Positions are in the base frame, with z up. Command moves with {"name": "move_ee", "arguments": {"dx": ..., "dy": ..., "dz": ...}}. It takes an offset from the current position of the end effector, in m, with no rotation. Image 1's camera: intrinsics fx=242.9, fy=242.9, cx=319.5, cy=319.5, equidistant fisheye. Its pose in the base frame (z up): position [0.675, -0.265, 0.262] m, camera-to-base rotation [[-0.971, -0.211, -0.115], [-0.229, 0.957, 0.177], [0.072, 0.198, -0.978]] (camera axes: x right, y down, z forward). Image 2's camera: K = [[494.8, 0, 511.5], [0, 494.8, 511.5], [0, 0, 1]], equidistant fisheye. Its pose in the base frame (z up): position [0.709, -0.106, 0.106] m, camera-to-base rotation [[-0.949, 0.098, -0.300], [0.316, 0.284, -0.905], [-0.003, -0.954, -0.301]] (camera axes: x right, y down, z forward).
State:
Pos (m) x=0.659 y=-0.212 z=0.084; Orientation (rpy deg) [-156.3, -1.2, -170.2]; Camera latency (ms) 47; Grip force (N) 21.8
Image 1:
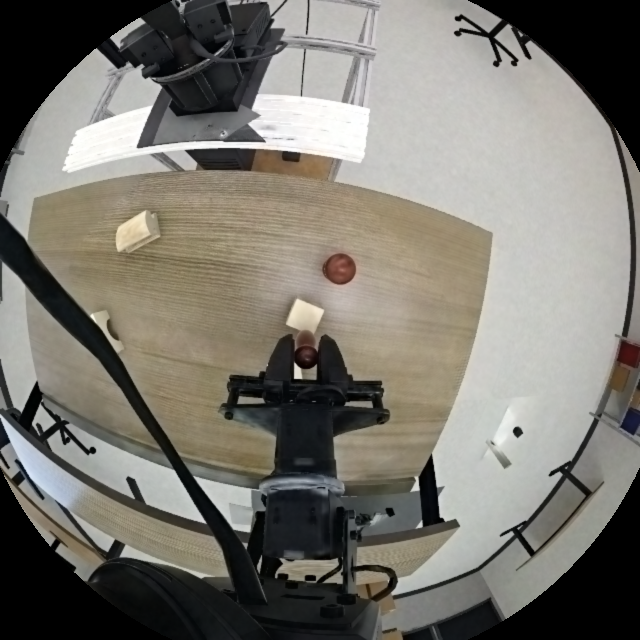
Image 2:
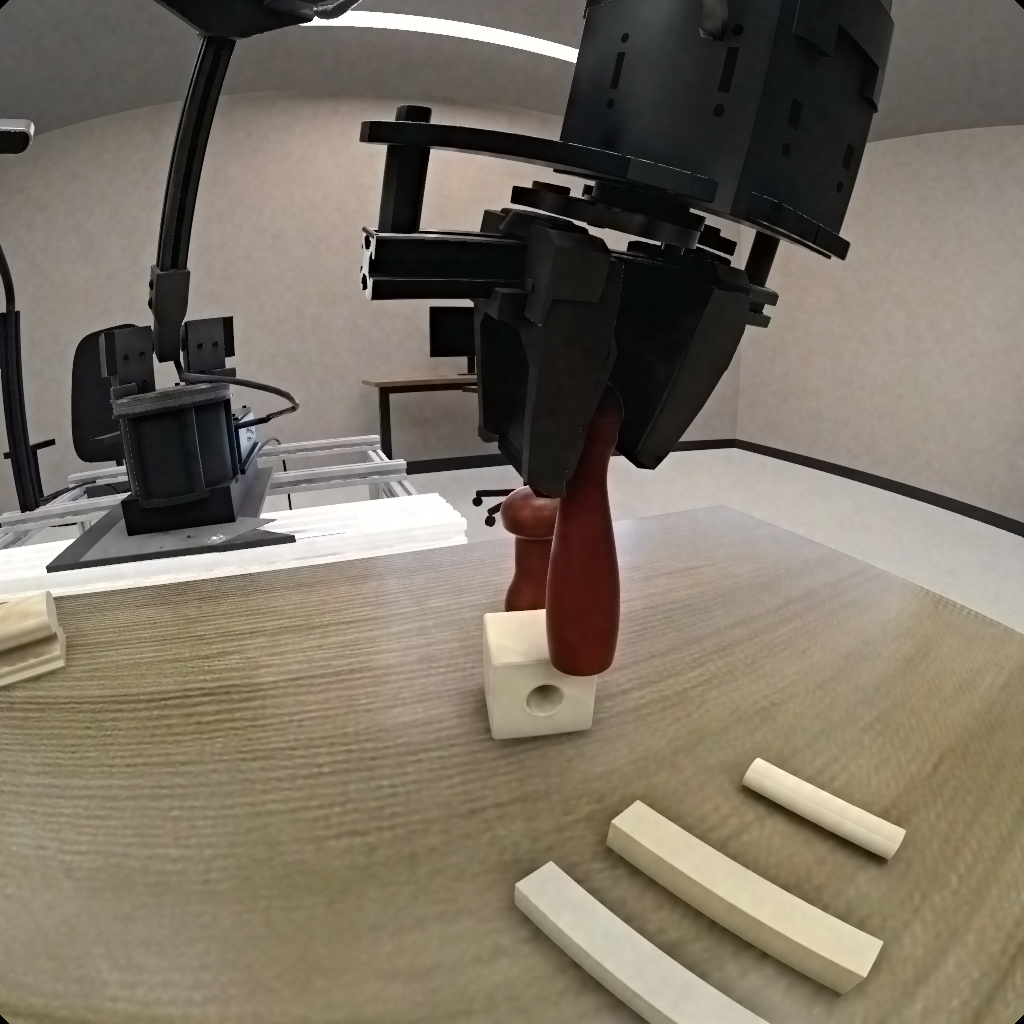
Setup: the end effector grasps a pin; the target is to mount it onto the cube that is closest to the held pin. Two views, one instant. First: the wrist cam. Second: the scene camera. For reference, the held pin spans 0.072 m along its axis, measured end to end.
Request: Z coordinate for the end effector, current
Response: 0.084 m

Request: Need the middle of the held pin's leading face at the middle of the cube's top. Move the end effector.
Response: {"name": "move_ee", "arguments": {"dx": 0.005, "dy": -0.020, "dz": -0.001}}
